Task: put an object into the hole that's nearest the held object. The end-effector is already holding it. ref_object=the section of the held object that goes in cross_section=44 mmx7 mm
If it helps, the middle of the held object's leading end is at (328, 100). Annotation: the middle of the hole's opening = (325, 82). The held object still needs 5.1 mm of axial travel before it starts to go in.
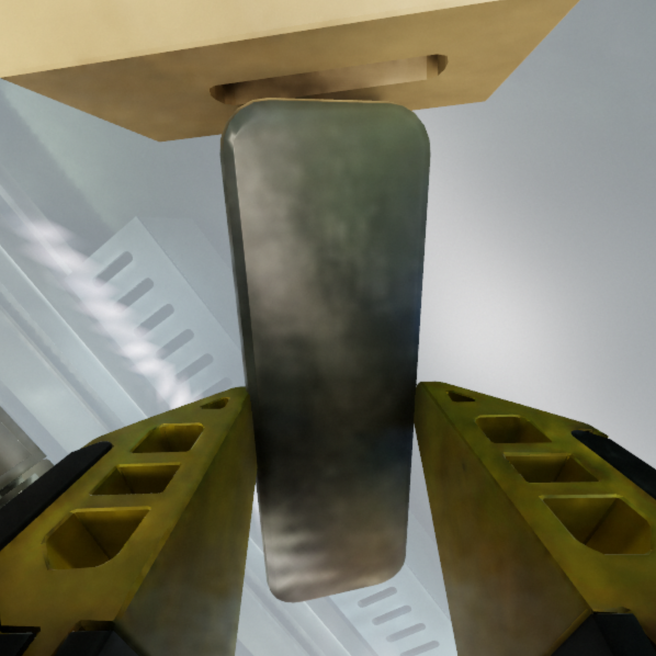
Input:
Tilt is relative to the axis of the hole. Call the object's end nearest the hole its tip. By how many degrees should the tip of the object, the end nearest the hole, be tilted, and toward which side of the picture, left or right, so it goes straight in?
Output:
4° to the left

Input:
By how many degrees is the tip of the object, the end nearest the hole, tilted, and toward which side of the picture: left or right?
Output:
4° to the right

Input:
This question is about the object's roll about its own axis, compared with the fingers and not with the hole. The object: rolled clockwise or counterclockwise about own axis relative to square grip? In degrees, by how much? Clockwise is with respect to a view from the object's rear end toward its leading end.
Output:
clockwise, 11°

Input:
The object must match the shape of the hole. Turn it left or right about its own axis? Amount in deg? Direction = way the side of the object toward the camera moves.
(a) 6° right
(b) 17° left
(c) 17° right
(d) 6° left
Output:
b

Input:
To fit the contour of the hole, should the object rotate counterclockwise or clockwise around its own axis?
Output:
counterclockwise

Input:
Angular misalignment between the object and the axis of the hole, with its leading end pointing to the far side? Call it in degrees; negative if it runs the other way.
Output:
-5

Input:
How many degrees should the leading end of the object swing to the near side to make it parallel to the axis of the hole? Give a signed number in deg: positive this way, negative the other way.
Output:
-5

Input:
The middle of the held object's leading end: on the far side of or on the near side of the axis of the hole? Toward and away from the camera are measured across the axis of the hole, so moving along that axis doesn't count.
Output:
near side

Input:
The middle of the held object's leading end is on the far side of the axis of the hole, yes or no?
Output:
no

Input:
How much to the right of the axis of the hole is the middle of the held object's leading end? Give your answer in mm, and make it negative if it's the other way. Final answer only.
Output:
0.4
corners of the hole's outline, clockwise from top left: (201, 87), (453, 51), (440, 77), (224, 106)
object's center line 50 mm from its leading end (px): (333, 335)
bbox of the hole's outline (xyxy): [201, 51, 453, 106]
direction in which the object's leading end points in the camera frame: [-0.02, -0.94, -0.33]
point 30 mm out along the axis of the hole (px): (337, 229)
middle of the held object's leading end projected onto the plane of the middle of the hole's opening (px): (326, 71)
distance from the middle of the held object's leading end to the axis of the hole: 5.4 mm
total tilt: 6°
